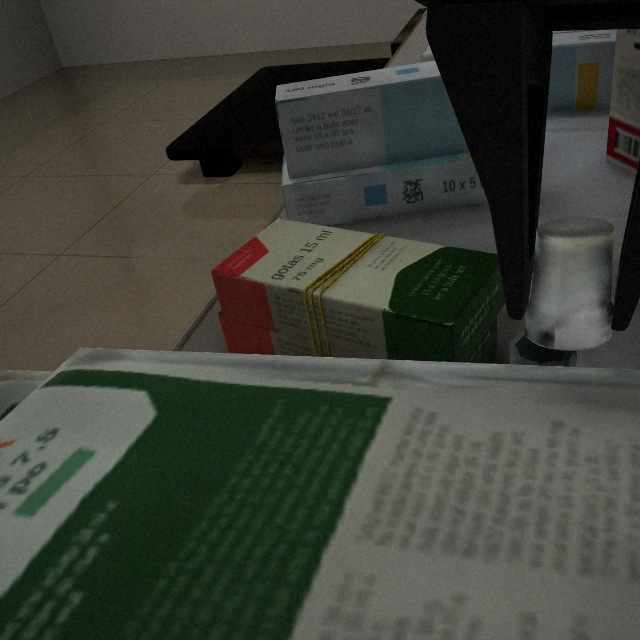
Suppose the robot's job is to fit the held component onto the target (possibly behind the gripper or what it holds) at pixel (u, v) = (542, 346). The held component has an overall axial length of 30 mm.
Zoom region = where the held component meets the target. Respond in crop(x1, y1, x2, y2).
crop(430, 190, 640, 400)
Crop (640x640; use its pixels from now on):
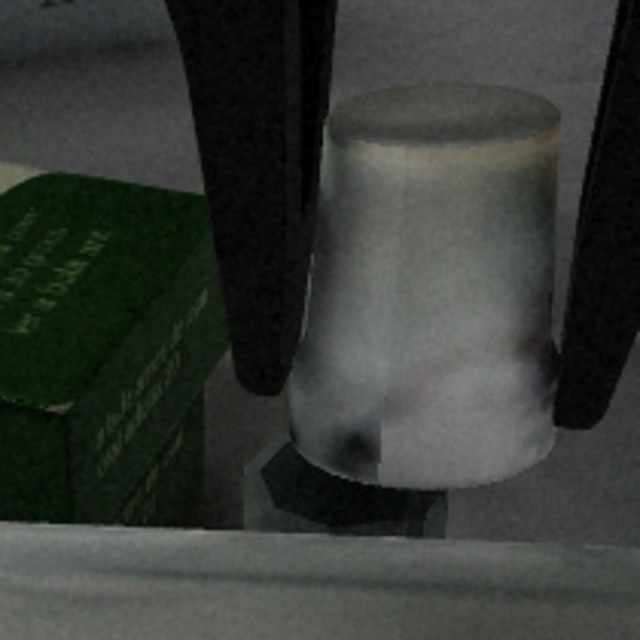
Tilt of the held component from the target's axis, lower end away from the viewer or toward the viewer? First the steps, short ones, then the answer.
If it were straight, the held component would be seen about 54° from end-on
It's seen about 64° from end-on
Its top leans 64 - 54 = 10° away from the viewer, so its lower end points toward the viewer
Final answer: toward
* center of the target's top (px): [344, 476]
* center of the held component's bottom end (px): [419, 438]
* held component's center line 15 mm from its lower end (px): [431, 278]
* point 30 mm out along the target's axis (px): [355, 183]
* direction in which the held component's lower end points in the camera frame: [0.08, 0.90, 0.42]
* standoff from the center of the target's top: 4.8 mm
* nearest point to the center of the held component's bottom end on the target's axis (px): [345, 433]
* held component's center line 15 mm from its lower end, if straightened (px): [428, 293]
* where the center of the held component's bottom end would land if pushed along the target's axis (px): [416, 482]
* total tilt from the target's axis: 10°
